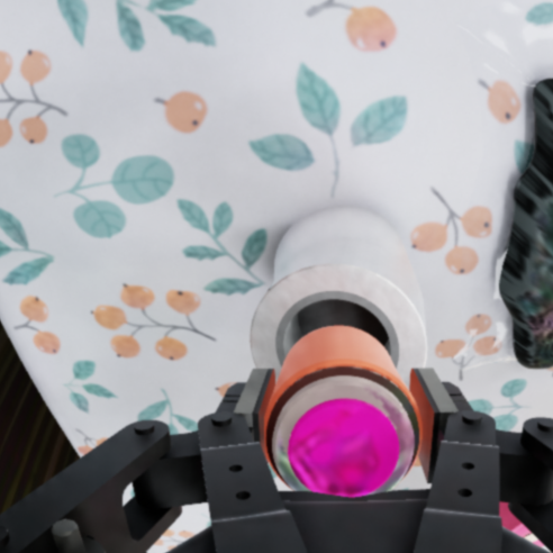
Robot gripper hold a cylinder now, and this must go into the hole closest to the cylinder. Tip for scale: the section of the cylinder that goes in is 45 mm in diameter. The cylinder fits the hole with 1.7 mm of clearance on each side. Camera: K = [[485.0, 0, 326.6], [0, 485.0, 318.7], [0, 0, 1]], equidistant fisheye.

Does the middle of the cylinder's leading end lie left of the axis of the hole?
No

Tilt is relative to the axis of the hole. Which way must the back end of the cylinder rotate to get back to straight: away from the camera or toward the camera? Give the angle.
Away from the camera, 15°

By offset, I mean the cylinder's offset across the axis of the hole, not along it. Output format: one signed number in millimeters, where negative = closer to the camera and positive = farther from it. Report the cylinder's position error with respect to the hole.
-4.2

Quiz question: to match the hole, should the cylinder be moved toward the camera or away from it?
Away from it

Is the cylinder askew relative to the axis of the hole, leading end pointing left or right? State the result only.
Left

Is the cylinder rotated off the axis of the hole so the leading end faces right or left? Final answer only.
Left
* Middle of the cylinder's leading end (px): (338, 383)
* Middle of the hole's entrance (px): (336, 350)
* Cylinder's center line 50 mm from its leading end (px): (341, 438)
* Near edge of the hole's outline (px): (348, 301)
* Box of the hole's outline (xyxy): [284, 299, 390, 396]
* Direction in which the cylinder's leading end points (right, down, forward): [0.01, -0.18, 0.98]
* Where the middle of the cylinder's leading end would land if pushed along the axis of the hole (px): (347, 344)
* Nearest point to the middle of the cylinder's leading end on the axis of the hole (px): (325, 389)
